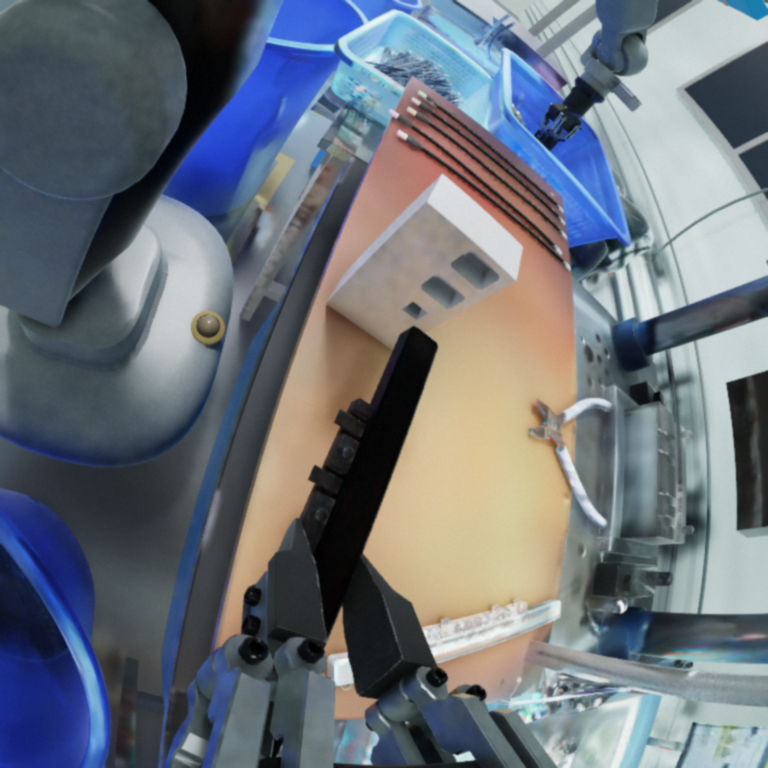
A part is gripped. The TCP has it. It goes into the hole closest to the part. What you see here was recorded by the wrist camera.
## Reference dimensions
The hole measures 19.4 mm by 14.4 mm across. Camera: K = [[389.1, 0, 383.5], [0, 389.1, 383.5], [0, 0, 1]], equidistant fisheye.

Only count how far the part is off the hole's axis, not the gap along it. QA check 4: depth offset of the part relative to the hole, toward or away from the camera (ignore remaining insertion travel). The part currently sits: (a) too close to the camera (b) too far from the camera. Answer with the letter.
b
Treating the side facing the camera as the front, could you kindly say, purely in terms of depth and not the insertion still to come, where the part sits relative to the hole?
Behind it
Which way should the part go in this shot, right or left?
It should go right.
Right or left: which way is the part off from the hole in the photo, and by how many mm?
Left, 2.0 mm
